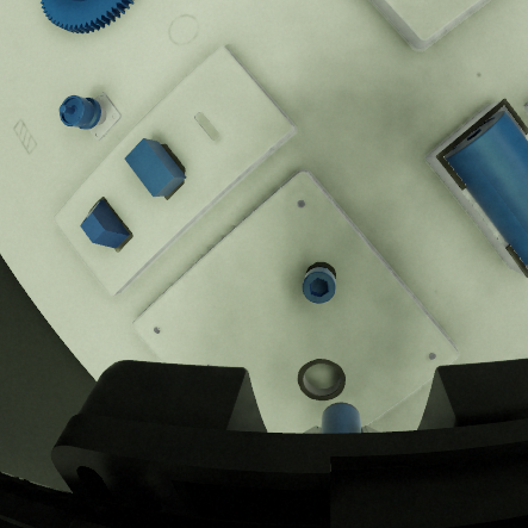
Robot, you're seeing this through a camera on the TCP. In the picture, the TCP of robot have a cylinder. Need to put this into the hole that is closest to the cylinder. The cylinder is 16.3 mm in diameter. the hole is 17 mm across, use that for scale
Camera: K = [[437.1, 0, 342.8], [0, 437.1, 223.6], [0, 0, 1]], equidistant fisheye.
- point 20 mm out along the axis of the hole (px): [320, 401]
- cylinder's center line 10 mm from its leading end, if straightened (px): [341, 431]

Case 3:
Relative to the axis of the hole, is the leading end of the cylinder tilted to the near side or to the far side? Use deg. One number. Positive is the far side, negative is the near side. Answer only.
5
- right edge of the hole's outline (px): [340, 380]
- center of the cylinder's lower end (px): [341, 418]
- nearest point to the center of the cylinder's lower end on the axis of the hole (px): [320, 402]
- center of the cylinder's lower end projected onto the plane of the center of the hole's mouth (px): [340, 395]
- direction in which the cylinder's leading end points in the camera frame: [-0.01, -0.02, 1.00]
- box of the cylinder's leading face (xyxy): [321, 401, 360, 435]
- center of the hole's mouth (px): [321, 380]
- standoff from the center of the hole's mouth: 20.7 mm

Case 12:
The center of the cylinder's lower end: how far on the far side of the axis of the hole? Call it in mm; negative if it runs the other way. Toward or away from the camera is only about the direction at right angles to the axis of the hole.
7.8

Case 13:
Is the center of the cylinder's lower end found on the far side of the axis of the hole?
yes
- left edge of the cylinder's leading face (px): [321, 418]
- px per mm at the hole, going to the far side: 1.9
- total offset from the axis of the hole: 11.8 mm
